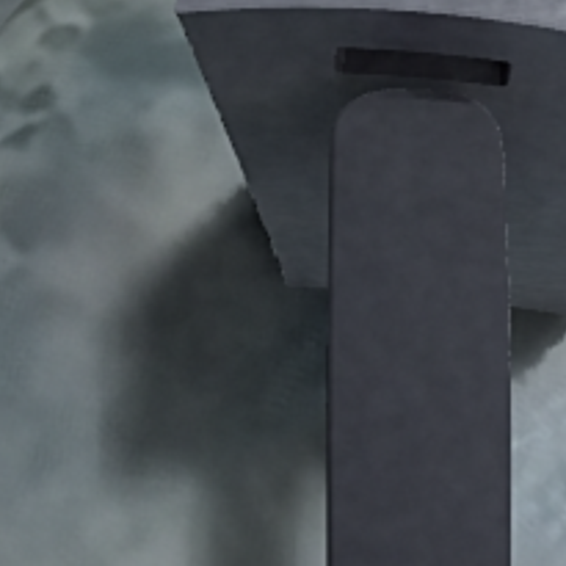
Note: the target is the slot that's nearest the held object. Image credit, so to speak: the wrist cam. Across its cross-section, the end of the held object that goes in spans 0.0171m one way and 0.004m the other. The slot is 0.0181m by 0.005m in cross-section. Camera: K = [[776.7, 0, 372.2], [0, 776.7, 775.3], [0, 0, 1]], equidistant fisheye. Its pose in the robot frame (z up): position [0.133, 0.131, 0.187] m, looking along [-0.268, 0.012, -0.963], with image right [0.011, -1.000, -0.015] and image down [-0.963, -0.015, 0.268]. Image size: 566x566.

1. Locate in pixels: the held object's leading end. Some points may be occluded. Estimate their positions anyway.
(415, 97)
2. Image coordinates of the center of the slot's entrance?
(421, 65)
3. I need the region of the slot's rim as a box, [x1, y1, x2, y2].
[330, 47, 513, 87]
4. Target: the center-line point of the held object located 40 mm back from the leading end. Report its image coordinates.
(417, 449)
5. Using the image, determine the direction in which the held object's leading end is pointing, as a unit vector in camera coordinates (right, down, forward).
[0.00, -0.97, -0.25]
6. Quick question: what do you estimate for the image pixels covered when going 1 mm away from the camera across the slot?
5.2
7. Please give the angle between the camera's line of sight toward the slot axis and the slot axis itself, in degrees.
53°
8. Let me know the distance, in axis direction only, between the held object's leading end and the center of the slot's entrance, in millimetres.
3 mm
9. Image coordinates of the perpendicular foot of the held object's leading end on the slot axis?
(419, 88)
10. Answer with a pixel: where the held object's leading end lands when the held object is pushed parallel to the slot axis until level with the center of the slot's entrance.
(418, 74)
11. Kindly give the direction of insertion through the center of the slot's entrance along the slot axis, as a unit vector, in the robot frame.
[1.00, -0.08, 0.00]
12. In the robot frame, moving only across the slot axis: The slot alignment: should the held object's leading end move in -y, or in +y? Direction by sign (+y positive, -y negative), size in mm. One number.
0
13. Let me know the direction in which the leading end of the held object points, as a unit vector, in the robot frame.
[1.00, 0.01, -0.02]
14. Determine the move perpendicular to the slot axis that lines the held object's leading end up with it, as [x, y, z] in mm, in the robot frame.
[0.0, -0.3, 1.9]
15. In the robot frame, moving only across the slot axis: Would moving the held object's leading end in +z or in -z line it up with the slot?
+z
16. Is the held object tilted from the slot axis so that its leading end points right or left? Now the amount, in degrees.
Left, 5°
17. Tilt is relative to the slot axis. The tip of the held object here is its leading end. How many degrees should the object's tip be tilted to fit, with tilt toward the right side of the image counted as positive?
5°
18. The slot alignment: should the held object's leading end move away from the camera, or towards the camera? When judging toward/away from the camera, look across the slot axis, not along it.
Towards
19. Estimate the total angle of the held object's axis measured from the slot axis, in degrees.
5°
